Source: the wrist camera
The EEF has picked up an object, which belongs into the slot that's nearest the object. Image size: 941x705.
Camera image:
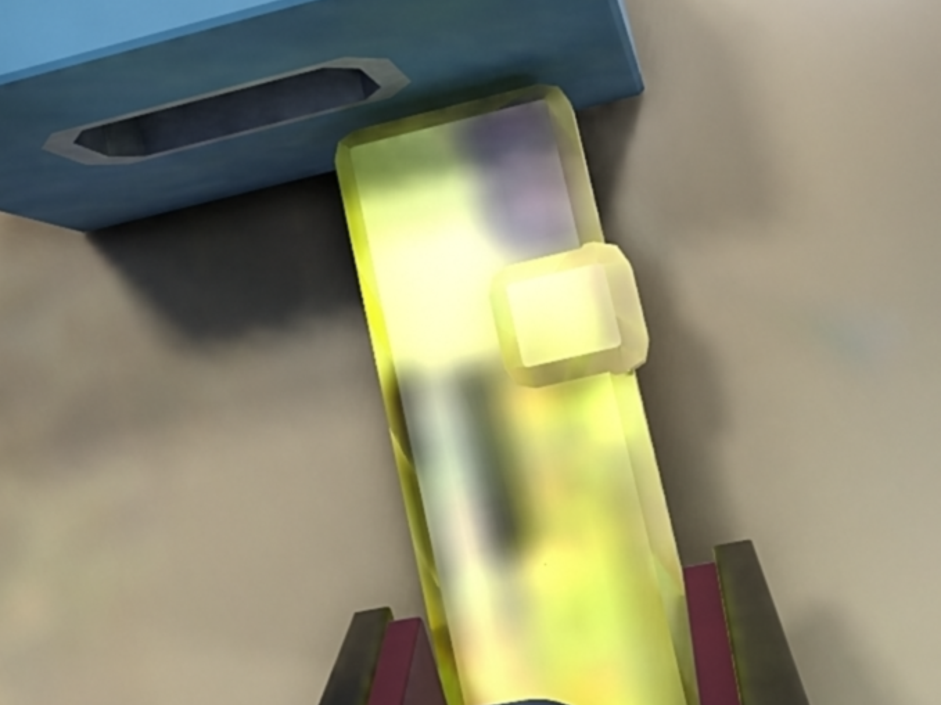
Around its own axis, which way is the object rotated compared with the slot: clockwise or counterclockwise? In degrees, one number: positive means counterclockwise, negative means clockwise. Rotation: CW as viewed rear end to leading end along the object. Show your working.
Across its leading end, its midline runs from (340, 140) to (562, 84)
Matched to the slot, that would run from (341, 141) to (561, 83)
So it's rolled about 2° clockwise
Final answer: -2
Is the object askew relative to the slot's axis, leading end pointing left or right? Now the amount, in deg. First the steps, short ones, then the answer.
Leading end at (450, 113)
50 mm back along its center line: (559, 606)
If it were straight, that would be at (554, 607)
The difference has a component of 4.4 px right
At about 10.36 px/mm, that's 4.4 / 10.36 = 0.4 mm
Its rear end leans asin(0.4 / 50) = 0° that way
Final answer: 0°
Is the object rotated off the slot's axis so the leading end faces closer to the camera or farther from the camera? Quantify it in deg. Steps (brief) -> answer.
If it were straight, the object would be seen about 76° from end-on
It's seen about 76° from end-on
Its rear end leans 76 - 76 = 0°
Final answer: 0°
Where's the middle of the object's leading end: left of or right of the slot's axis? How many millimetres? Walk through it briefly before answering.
Leading end at (450, 113), slot at (228, 114)
Gap along the axis ≈ 2.3 mm
Pushed straight in, it lands at (445, 91)
Its miss has a component of 217.0 px right
Scale that way ≈ 10.11 px/mm
Offset = 217.0 / 10.11 = 21.5 mm
Final answer: 21.5 mm right
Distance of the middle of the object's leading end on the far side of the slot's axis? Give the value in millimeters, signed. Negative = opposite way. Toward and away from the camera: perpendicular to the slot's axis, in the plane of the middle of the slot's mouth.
6.6
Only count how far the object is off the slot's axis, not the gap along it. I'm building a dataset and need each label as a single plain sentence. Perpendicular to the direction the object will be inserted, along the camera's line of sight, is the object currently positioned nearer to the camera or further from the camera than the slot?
It is positioned further from the camera.
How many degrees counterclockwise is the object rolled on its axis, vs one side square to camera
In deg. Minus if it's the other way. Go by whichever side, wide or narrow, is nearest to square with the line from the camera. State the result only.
7
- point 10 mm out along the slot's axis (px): (247, 214)
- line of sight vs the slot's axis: 74°
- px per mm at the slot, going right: 10.5
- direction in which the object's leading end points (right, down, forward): [-0.21, -0.96, 0.16]
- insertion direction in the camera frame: [-0.20, -0.97, 0.15]
